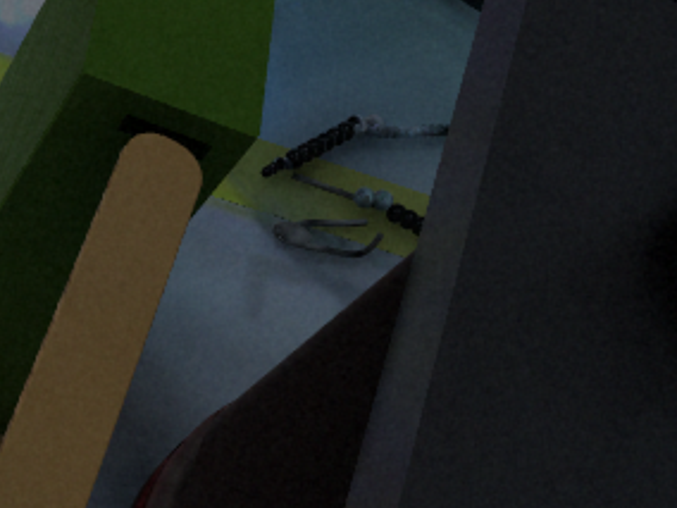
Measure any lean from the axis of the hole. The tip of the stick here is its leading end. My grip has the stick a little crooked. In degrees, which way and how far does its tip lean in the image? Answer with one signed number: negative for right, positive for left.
-9°

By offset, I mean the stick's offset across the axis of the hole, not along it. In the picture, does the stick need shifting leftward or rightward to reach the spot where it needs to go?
It needs shifting leftward.

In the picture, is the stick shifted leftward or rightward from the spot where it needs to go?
It's shifted rightward.

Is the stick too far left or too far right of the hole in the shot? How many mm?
Right, 0.8 mm

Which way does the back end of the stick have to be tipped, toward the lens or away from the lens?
Away from the lens

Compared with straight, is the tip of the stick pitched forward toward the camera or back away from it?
The tip is pitched back away from the camera.

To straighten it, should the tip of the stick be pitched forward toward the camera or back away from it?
The tip should be pitched forward toward the camera.

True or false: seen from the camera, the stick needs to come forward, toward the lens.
False
